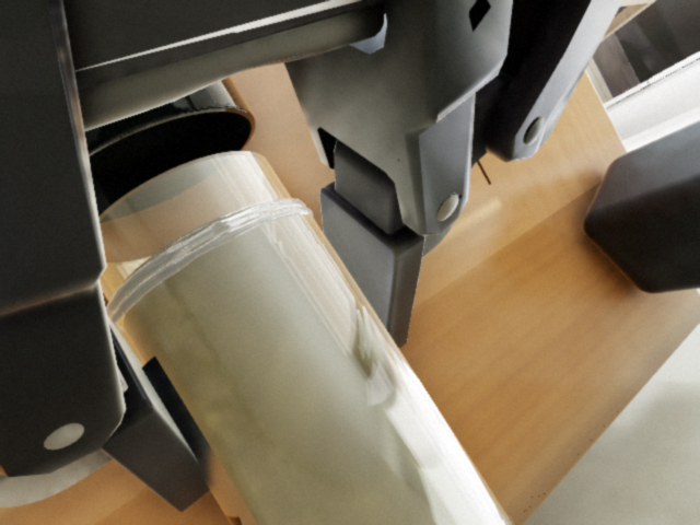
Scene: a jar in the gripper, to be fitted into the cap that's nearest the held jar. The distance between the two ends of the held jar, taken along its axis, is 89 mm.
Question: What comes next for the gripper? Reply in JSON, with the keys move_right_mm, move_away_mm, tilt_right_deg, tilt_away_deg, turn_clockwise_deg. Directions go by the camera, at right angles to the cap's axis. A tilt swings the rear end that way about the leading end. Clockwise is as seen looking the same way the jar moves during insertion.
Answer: {"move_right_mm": -0.7, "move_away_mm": -0.6, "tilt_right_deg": -1, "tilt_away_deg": 8, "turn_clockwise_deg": 0}
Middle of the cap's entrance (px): [156, 173]
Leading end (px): [184, 212]
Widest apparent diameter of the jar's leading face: 208 px
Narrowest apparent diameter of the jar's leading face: 74 px
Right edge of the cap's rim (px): [251, 129]
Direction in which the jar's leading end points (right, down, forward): [-0.55, -0.84, 0.06]
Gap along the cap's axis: 9.1 mm
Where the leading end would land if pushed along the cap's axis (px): [160, 172]
